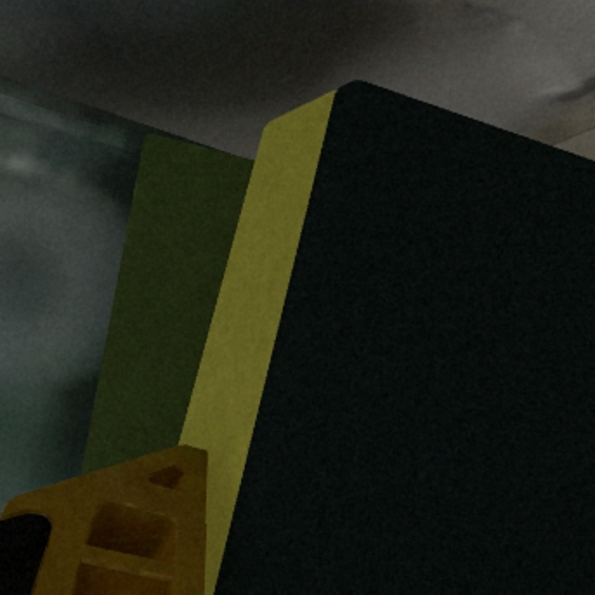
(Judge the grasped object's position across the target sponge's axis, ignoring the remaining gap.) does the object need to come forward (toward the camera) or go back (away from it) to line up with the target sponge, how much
forward, 5.3 mm

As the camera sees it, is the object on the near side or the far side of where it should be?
the far side

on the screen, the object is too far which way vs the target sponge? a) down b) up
a

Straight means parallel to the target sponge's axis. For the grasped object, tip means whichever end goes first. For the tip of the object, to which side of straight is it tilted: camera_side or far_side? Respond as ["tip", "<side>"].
["tip", "far_side"]
